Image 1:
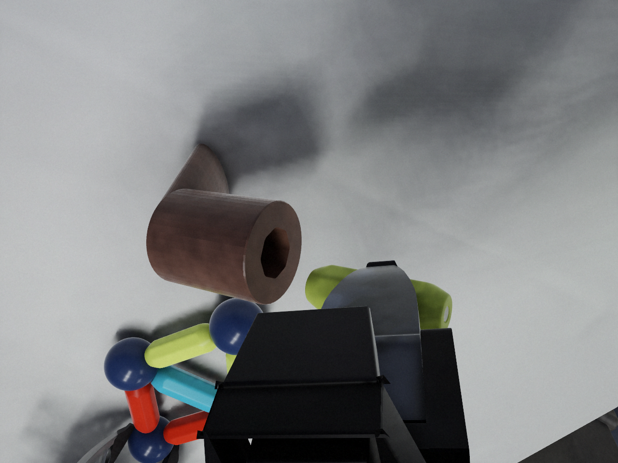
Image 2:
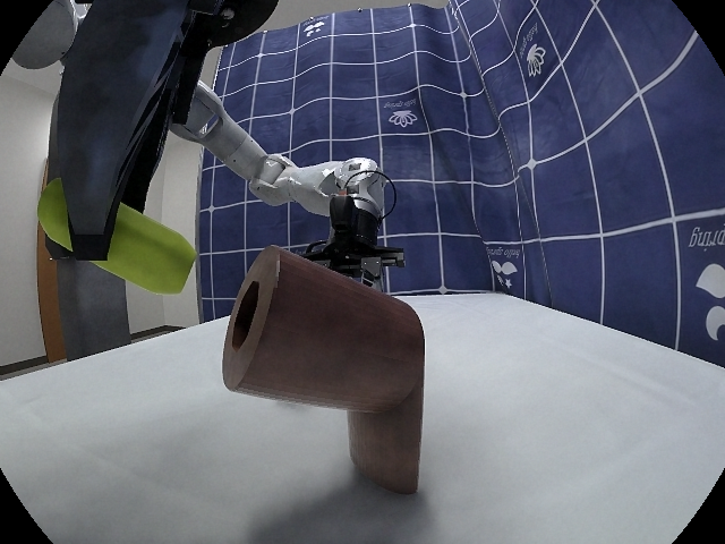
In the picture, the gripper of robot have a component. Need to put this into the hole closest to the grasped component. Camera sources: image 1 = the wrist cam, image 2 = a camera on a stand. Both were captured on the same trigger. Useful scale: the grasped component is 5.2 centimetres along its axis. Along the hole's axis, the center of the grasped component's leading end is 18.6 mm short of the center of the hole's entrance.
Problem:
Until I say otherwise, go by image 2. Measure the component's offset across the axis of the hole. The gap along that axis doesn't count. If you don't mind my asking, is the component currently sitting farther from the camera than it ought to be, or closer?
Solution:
farther

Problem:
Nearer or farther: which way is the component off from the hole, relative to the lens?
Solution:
Farther

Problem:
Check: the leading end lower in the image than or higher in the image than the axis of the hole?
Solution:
Higher

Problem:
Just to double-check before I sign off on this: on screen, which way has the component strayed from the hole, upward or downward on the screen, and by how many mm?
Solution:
Upward, 5.5 mm

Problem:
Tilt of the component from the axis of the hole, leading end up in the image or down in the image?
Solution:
Down

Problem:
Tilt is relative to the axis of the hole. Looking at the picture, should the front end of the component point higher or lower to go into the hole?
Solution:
higher

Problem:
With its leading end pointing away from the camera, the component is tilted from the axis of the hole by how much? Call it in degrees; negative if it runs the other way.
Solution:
3

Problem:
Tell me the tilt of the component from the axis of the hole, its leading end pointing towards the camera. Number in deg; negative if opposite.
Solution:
-3
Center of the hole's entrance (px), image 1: [275, 253]
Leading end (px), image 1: [313, 285]
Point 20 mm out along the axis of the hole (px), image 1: [319, 261]
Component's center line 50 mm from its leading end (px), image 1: [440, 312]
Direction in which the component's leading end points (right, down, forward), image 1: [-0.84, -0.12, 0.53]
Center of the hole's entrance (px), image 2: [244, 315]
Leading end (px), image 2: [188, 273]
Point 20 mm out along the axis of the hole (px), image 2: [177, 290]
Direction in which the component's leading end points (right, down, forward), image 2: [0.73, 0.40, 0.56]
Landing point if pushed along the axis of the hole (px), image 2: [244, 295]
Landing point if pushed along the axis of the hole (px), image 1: [273, 276]
